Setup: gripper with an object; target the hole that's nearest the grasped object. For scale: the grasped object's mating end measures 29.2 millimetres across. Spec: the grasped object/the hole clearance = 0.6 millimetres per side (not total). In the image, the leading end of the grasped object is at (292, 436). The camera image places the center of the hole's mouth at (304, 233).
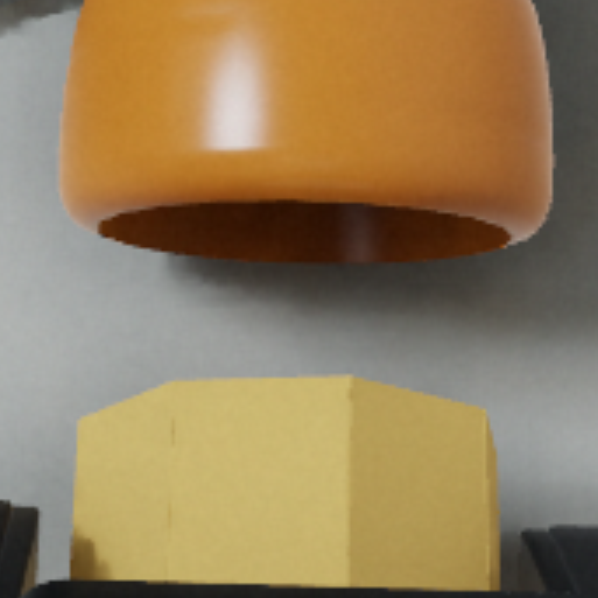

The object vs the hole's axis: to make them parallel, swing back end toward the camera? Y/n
No
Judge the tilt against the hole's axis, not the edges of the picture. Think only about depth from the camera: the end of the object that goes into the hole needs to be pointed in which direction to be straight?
Toward the camera
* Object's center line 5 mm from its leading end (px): (291, 503)
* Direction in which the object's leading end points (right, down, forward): [0.01, -0.92, 0.40]
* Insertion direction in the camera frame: [0.02, -0.98, 0.20]
